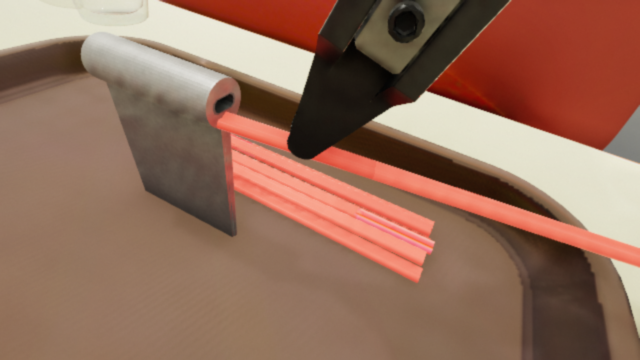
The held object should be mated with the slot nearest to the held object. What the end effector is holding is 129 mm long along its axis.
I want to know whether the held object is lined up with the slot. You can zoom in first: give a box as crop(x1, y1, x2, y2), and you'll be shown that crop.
crop(190, 60, 310, 180)
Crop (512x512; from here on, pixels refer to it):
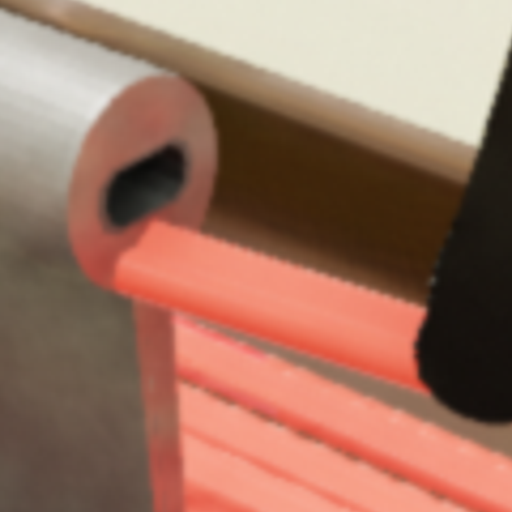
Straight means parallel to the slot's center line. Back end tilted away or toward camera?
away
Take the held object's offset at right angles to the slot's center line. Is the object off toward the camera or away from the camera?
toward the camera
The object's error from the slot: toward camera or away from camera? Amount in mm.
Toward camera, 0.7 mm.
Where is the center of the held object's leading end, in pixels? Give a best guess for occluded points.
[137, 255]
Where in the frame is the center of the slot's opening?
[146, 185]
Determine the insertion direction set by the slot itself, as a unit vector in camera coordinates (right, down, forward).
[-0.88, -0.38, 0.27]
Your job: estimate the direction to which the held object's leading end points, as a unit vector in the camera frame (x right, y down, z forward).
[-0.95, -0.31, 0.00]
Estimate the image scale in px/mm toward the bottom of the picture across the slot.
15.9
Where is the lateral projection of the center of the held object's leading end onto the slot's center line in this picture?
[167, 193]
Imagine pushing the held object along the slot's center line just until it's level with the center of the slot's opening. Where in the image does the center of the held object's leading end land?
[117, 247]
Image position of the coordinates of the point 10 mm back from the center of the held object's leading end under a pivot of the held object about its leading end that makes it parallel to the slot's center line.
[268, 309]
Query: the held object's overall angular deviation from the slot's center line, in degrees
17
